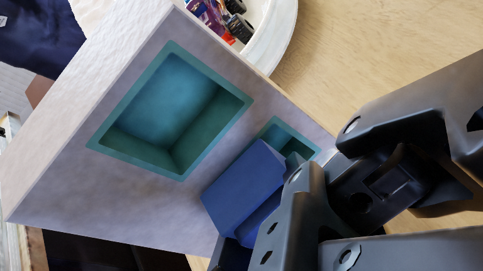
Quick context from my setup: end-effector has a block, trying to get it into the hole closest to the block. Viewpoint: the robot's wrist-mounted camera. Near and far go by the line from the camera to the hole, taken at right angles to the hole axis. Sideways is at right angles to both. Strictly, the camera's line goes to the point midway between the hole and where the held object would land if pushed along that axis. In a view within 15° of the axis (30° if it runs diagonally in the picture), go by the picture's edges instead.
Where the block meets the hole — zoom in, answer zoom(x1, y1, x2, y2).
zoom(140, 20, 390, 270)
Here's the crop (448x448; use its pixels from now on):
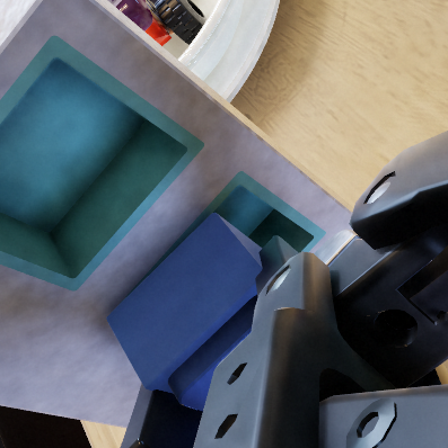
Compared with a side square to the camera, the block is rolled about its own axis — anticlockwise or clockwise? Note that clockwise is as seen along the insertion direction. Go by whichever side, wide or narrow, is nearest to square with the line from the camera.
Anticlockwise
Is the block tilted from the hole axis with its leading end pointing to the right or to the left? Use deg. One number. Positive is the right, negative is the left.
0
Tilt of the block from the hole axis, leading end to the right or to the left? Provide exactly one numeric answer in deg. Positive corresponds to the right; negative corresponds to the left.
0
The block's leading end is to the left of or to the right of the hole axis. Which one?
Left
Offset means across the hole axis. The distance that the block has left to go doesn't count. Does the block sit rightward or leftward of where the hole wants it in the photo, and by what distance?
Leftward, 8 mm
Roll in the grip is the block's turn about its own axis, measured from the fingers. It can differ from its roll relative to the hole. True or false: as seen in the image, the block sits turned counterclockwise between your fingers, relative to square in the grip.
False
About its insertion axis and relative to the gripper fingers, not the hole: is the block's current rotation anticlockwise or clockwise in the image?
clockwise
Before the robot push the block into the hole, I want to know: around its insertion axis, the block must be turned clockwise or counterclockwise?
Counterclockwise
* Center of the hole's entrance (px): [228, 267]
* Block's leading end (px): [198, 288]
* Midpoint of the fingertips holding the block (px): [246, 338]
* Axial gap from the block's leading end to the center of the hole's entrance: 0 mm
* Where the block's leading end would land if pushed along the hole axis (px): [198, 287]
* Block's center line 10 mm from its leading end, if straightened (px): [221, 320]
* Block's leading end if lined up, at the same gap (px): [229, 268]
